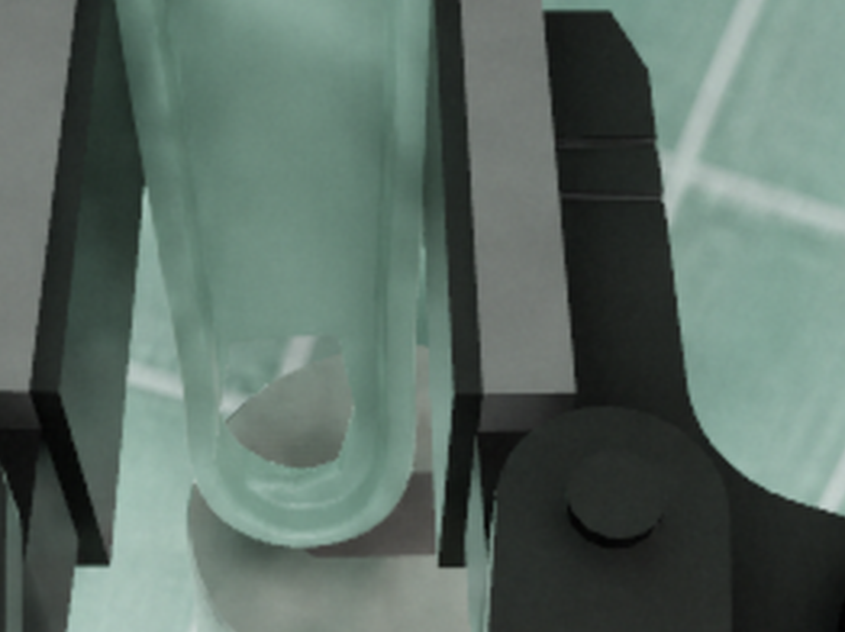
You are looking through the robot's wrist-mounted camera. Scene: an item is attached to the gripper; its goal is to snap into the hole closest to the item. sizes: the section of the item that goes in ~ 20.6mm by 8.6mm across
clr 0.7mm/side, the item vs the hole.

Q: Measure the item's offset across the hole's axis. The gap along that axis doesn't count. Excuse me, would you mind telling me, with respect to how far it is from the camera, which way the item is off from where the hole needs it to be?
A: Too near the camera

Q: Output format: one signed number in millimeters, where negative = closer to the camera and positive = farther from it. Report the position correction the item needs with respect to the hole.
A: 1.2

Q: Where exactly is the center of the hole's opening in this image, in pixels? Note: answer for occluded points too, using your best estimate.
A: (411, 513)

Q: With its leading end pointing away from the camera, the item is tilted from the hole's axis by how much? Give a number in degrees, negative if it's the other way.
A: +1

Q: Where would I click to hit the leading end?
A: (303, 516)

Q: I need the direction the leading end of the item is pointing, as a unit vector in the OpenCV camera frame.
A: [-0.01, 0.58, 0.81]

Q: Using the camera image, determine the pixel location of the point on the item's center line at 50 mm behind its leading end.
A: (281, 141)

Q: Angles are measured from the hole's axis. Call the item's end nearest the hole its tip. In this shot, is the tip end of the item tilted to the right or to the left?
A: It's tilted to the right.

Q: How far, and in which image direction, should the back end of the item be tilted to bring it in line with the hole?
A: 2° to the right

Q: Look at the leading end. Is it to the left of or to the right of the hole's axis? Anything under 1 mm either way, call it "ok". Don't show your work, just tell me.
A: left

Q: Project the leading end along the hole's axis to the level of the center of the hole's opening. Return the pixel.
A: (303, 519)

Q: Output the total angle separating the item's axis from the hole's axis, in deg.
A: 2°
